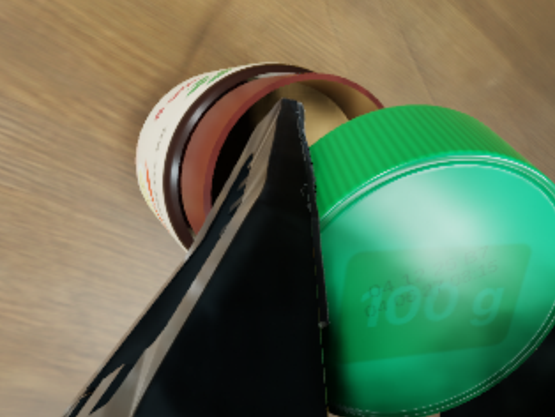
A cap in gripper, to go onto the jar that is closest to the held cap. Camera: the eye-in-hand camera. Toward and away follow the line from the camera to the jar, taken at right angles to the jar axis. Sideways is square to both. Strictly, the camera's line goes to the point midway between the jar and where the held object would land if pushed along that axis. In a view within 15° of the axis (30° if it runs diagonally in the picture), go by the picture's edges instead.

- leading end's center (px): (400, 232)
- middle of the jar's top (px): (318, 185)
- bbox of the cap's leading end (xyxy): [260, 104, 521, 340]
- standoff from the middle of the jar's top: 18.5 mm
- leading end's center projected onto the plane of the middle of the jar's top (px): (359, 216)
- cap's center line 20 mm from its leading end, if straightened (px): (457, 254)

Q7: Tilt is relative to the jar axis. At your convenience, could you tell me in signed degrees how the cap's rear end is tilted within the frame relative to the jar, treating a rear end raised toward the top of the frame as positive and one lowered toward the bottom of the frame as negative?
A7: -24°

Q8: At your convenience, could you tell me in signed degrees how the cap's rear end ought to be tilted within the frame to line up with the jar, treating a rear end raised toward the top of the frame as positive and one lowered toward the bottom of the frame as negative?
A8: +24°

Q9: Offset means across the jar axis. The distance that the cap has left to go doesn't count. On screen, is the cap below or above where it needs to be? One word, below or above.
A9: below

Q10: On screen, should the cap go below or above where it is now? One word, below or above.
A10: above

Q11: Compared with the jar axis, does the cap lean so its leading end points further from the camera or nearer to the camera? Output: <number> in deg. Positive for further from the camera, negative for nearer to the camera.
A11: 9

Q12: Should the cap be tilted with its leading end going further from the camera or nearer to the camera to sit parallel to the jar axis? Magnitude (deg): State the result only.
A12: nearer, 9°

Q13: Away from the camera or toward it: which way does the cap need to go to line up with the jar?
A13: toward
